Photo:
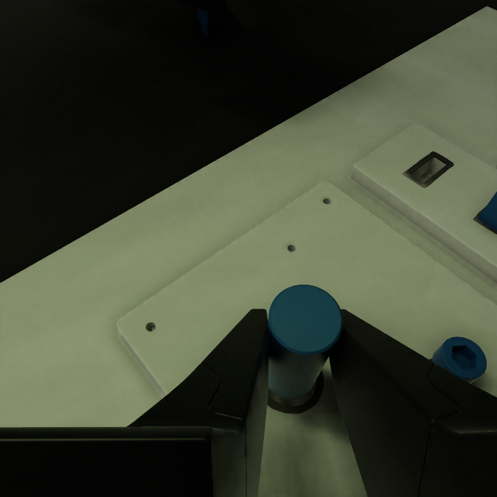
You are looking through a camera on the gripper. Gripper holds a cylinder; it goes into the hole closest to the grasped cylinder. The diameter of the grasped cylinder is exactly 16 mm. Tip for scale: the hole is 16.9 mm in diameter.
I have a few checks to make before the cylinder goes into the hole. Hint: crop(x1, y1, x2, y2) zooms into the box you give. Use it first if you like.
crop(160, 220, 380, 440)
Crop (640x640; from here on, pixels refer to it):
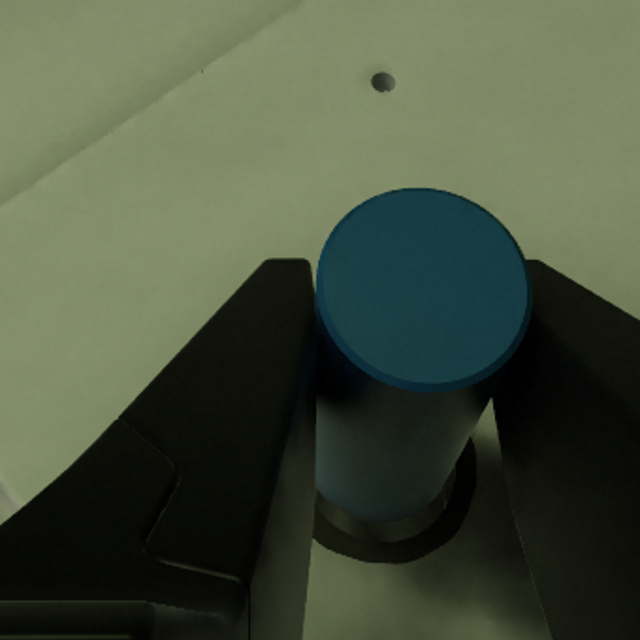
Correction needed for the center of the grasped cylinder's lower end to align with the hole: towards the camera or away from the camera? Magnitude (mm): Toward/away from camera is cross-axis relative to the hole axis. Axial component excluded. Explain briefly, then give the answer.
Bottom at x=377, y=446, hole at x=378, y=463
Gap along the axis ≈ 4.6 mm
Pushed straight in, it lands at x=373, y=460
Its miss has a component of 1.0 px away from the camera
Scale that way ≈ 8.76 px/mm
Offset = 1.0 / 8.76 = 0.1 mm
Answer: towards, 0.1 mm
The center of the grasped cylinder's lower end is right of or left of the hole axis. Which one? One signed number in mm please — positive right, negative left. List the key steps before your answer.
Bottom at x=377, y=446, hole at x=378, y=463
Gap along the axis ≈ 4.6 mm
Pushed straight in, it lands at x=373, y=460
Its miss has a component of 5.9 px left
Scale that way ≈ 9.11 px/mm
Offset = 5.9 / 9.11 = 0.6 mm
Answer: -0.6
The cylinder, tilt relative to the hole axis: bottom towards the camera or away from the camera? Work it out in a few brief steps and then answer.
Bottom at x=377, y=446
30 mm back along its center line: x=401, y=361
If it were straight, that would be at x=409, y=331
The difference has a component of 30.4 px towards the camera
At about 10.48 px/mm, that's 30.4 / 10.48 = 2.9 mm
Its upper end leans asin(2.9 / 30) = 6° that way, so its bottom points away from the camera
Answer: away
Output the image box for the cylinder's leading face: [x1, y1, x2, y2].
[303, 373, 451, 523]
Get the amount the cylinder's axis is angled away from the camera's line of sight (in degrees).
14°
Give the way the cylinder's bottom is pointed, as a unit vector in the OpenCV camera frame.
[0.01, 0.50, 0.86]
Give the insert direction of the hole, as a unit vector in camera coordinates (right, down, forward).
[-0.02, 0.58, 0.81]
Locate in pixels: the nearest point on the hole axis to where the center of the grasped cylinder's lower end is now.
x=382, y=449
